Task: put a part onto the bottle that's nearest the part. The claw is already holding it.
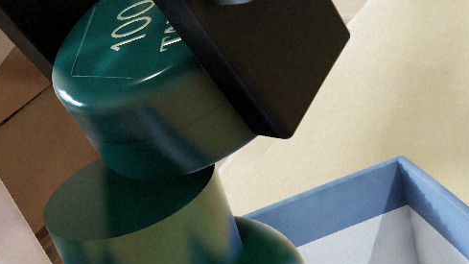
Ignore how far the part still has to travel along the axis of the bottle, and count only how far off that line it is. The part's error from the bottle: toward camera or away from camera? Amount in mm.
Away from camera, 8.2 mm.
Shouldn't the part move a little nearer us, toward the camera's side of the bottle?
Yes
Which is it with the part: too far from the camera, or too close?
Too far from the camera, 8.2 mm.
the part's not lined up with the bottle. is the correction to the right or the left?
to the left
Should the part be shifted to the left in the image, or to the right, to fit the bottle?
It should be shifted to the left.
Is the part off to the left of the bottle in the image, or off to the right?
It's off to the right.
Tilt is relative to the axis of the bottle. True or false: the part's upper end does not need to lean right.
false
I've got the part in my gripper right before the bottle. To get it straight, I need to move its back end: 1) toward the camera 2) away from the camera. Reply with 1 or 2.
2
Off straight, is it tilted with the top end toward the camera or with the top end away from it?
Top toward
